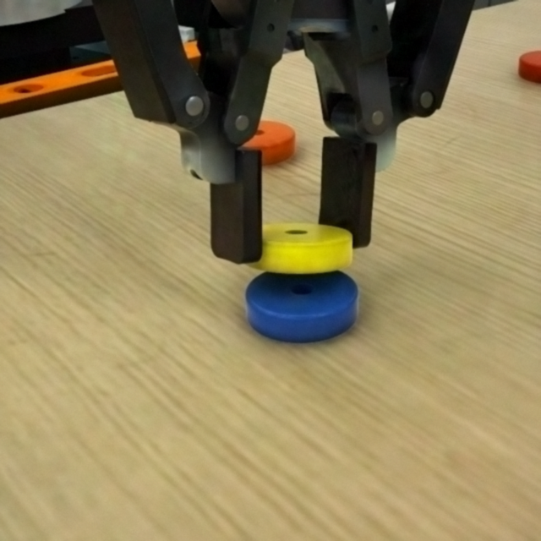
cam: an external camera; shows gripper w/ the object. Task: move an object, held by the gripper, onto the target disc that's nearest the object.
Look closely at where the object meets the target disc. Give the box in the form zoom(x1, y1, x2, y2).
zoom(200, 170, 400, 370)
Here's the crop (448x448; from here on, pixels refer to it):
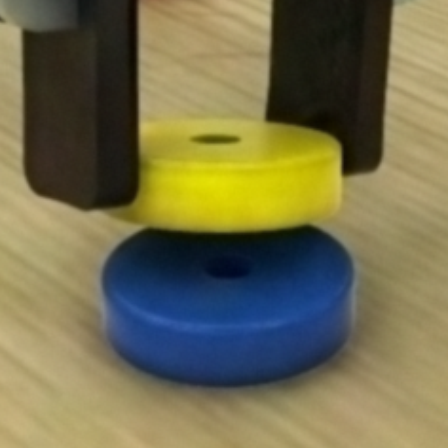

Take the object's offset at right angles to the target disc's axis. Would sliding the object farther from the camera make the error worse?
Yes

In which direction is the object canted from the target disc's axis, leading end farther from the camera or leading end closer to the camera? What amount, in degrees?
closer, 15°

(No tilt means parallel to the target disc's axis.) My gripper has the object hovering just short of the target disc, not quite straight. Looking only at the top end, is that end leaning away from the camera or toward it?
Away from the camera.

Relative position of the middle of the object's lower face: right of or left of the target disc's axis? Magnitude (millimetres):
left, 1.5 mm

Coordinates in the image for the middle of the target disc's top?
(227, 265)

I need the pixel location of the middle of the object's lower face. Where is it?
(215, 207)

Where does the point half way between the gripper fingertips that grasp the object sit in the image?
(205, 193)

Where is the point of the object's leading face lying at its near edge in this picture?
(217, 234)

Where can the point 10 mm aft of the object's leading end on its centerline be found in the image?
(216, 140)

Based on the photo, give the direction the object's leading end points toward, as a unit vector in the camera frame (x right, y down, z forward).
[-0.01, 0.98, 0.22]

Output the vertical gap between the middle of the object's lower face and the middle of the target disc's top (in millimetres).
6.7 mm

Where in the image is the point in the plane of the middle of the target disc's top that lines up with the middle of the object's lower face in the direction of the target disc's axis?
(216, 247)
